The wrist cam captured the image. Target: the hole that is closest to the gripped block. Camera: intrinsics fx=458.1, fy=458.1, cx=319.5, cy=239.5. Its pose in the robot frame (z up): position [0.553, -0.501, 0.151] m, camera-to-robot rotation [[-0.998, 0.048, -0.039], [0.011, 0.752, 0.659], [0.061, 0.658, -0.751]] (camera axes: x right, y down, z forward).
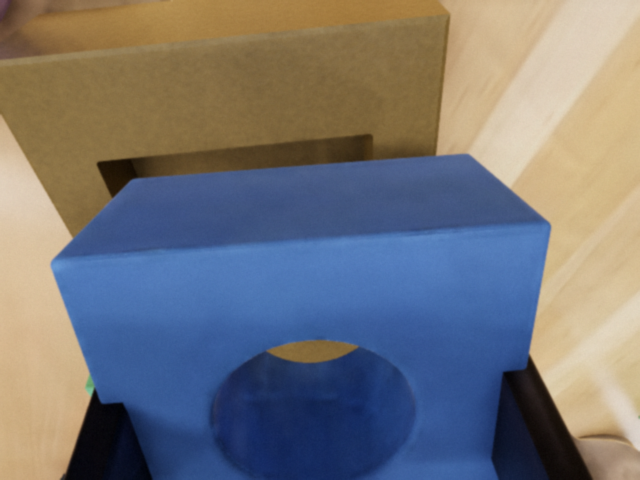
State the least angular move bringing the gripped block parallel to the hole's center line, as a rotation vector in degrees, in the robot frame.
[-14, -1, 0]
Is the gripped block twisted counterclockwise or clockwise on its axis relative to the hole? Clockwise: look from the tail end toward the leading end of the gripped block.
clockwise
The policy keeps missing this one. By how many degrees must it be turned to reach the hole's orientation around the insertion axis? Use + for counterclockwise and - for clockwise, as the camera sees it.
1.7°
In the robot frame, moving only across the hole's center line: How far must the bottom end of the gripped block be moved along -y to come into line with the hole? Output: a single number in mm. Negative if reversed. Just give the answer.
-10
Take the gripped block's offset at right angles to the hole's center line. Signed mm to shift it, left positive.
16 mm
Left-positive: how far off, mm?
-16 mm
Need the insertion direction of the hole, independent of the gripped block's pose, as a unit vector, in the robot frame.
[0.00, 0.00, -1.00]
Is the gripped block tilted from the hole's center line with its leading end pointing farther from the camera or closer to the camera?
farther
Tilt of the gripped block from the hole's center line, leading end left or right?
right
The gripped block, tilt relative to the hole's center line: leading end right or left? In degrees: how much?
1.5 degrees right
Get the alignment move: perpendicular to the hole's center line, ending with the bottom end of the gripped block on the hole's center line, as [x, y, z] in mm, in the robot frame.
[16.7, 10.3, 0.0]
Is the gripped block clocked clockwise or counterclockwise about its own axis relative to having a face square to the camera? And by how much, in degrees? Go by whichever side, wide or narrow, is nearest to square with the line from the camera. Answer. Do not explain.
1.3 degrees counterclockwise
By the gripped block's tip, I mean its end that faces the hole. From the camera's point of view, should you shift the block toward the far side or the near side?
The far side
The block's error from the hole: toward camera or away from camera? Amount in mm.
Toward camera, 11 mm.
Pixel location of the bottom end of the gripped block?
[312, 305]
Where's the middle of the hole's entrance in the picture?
[257, 250]
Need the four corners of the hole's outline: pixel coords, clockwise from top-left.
[94, 161], [373, 133], [373, 313], [175, 333]
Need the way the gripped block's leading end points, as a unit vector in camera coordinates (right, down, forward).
[-0.05, -0.45, 0.89]
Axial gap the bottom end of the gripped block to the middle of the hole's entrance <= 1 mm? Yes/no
no
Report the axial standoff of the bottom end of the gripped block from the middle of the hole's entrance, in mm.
34
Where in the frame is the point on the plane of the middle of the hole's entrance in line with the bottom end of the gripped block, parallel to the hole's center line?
[307, 223]
